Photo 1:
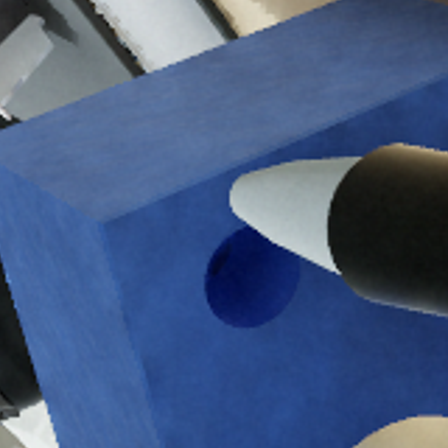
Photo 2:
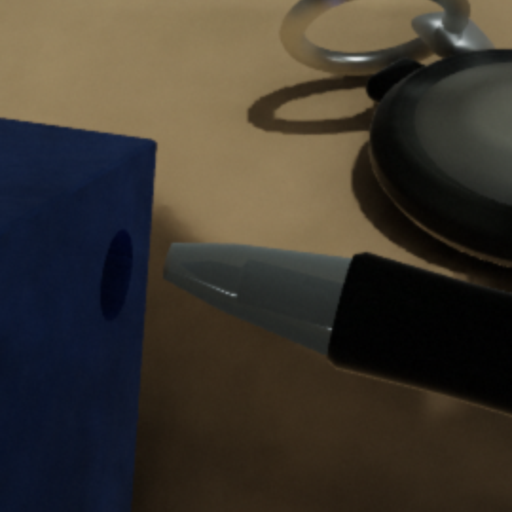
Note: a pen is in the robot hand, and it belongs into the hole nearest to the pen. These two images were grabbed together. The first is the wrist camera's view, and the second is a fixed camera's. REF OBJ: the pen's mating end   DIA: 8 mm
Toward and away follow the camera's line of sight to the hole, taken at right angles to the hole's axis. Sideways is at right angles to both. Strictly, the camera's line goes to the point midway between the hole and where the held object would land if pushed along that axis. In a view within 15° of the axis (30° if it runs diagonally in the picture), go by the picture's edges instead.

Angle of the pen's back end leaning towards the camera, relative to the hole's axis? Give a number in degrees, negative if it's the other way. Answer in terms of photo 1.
-1
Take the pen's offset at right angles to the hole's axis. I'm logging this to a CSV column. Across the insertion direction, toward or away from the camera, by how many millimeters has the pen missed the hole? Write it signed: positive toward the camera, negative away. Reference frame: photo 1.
5.6
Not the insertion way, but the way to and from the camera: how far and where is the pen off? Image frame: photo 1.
5.6 mm too close to the camera
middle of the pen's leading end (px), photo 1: (249, 196)
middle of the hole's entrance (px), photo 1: (253, 276)
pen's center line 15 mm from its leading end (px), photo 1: (367, 218)
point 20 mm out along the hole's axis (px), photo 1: (388, 351)
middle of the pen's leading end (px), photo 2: (168, 260)
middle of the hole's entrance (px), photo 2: (116, 275)
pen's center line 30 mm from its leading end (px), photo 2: (478, 344)
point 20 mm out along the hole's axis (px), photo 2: (327, 311)
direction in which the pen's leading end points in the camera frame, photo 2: [-0.94, -0.24, 0.24]
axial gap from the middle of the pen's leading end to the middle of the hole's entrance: 2.5 mm
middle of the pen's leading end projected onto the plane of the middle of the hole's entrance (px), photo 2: (143, 256)
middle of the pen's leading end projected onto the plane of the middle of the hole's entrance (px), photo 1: (233, 188)
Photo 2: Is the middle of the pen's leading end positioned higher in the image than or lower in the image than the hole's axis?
higher
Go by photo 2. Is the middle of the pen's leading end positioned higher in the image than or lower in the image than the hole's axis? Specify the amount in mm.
higher, 2.2 mm
